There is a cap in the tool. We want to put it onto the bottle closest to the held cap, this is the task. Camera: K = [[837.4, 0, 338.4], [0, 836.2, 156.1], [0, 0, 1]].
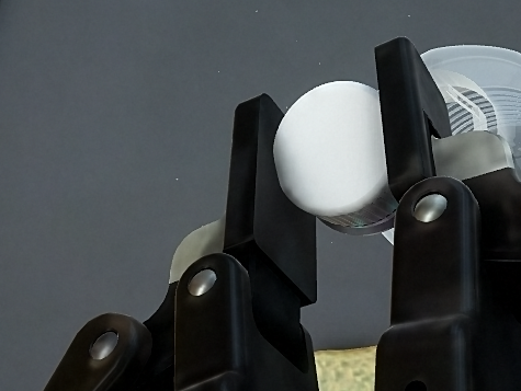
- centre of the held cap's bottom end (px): (366, 167)
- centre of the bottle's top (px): (433, 131)
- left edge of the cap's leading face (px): (303, 171)
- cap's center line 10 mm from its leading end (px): (346, 154)
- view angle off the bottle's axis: 14.2 degrees
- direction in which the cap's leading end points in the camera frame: [0.39, 0.25, 0.89]
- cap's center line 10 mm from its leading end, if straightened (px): (351, 161)
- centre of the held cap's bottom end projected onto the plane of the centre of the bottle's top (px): (388, 176)
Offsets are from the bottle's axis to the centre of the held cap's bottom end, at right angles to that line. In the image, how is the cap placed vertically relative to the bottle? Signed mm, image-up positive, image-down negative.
-9 mm
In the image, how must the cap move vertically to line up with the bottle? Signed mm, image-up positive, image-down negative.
+9 mm
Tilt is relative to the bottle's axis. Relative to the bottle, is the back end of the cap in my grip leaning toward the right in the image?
No
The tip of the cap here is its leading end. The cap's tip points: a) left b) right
b
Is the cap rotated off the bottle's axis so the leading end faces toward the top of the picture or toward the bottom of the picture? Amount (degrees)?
down, 7.4 degrees
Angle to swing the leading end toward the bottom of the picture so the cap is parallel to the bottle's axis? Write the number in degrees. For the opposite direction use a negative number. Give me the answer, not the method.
-7.4
